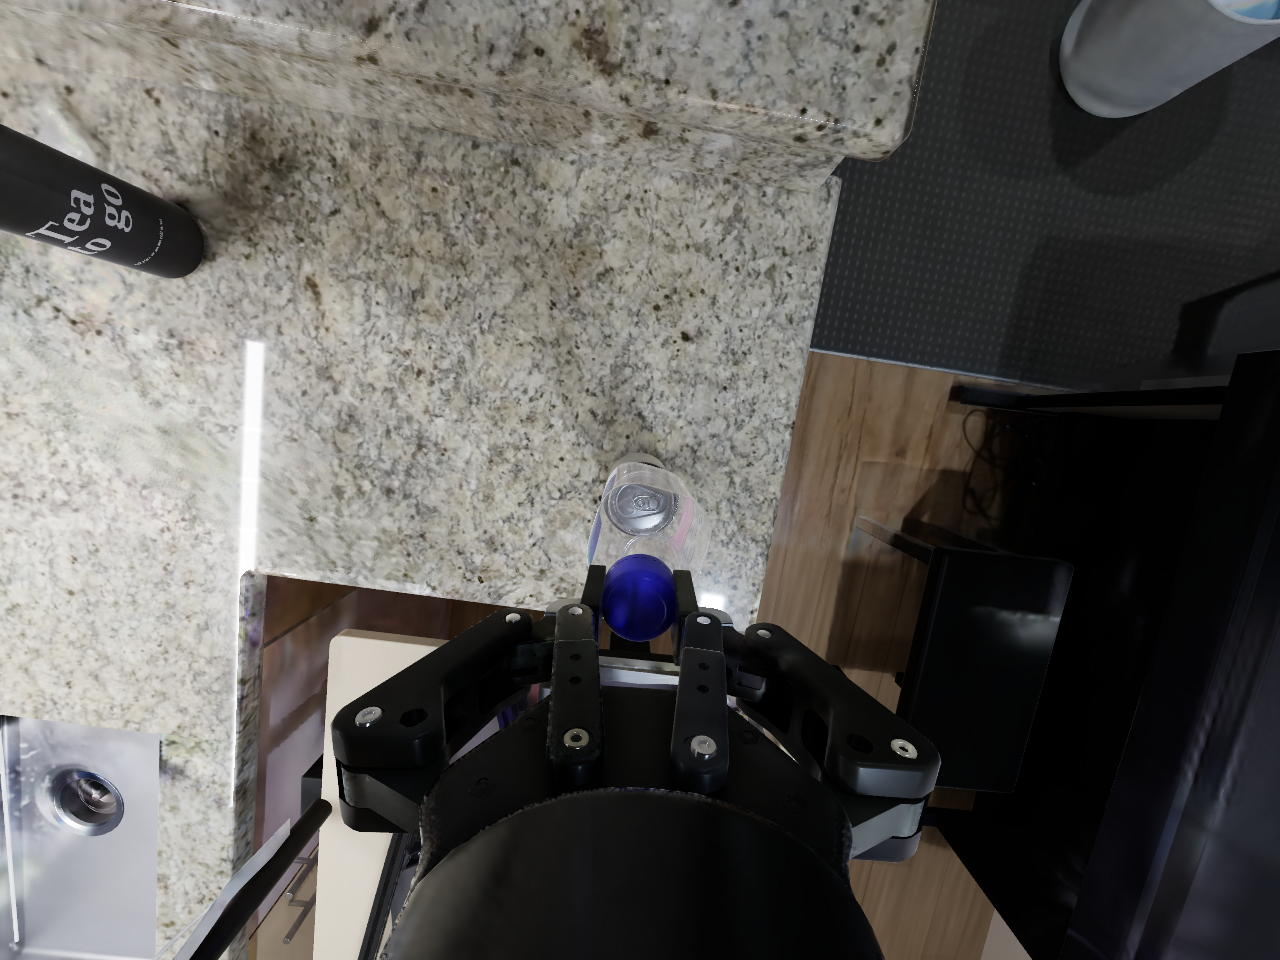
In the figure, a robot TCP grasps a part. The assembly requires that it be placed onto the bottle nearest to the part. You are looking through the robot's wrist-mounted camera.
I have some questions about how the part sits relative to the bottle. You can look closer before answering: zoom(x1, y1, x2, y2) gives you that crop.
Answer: zoom(560, 520, 720, 680)
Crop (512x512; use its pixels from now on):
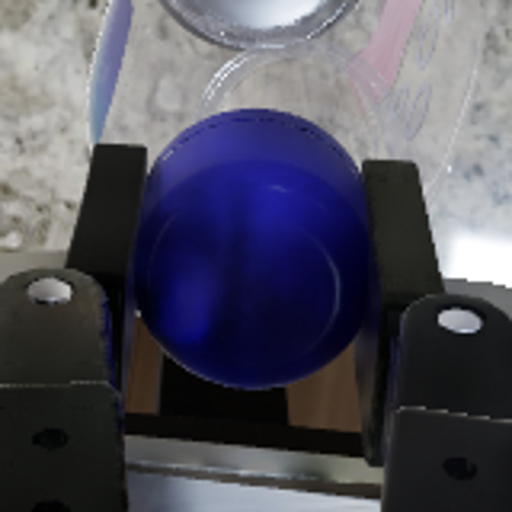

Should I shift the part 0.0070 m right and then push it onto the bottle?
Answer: Not yet. Tilt the part's tail end 2° right and 3° closer to the camera, pivoting on its leading end. Then make that move, and push it straight on.

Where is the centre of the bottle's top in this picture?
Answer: (303, 189)

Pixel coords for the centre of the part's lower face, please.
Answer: (254, 216)

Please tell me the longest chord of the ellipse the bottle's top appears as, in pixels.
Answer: 183

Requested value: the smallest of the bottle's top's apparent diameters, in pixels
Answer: 173

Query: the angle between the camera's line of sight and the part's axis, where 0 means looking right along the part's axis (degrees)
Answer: 25

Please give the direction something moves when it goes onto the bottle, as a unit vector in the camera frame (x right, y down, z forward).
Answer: [-0.02, -0.14, 0.99]

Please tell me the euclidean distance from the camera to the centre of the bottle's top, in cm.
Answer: 20.8 cm

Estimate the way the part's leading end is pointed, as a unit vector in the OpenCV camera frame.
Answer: [0.01, -0.20, 0.98]

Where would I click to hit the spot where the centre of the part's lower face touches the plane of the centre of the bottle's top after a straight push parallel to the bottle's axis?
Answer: (253, 189)
